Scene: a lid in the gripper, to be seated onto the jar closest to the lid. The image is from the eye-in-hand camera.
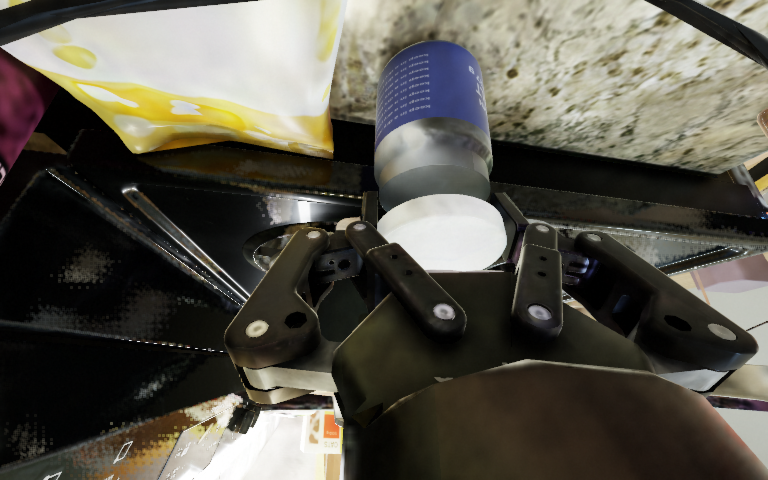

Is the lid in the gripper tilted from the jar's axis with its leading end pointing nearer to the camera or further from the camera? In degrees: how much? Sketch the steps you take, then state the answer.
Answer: If it were straight, the lid would be seen about 67° from end-on
It's seen about 57° from end-on
Its back end leans 67 - 57 = 10° nearer to the camera, so its leading end points further from the camera
=> Further, 10°
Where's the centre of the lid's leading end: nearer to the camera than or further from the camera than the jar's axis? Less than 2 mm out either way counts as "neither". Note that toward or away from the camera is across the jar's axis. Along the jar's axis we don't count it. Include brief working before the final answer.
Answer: Leading end at (436, 235), jar at (433, 199)
Gap along the axis ≈ 19.4 mm
Pushed straight on, it lands at (434, 203)
Its miss has a component of 4.2 px further from the camera
Scale that way ≈ 0.93 px/mm
Offset = 4.2 / 0.93 = 4.5 mm
=> Further
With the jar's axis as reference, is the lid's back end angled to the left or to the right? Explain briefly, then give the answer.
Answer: Leading end at (436, 235)
10 mm back along its center line: (438, 252)
If it were straight, that would be at (437, 254)
The difference has a component of 1.1 px to the right
At about 2.01 px/mm, that's 1.1 / 2.01 = 0.5 mm
Its back end leans asin(0.5 / 10) = 3° that way, so its leading end points to the left
=> Right
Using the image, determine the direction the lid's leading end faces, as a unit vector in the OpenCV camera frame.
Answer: [-0.01, -0.84, 0.54]
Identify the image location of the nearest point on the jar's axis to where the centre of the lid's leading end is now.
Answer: (435, 232)
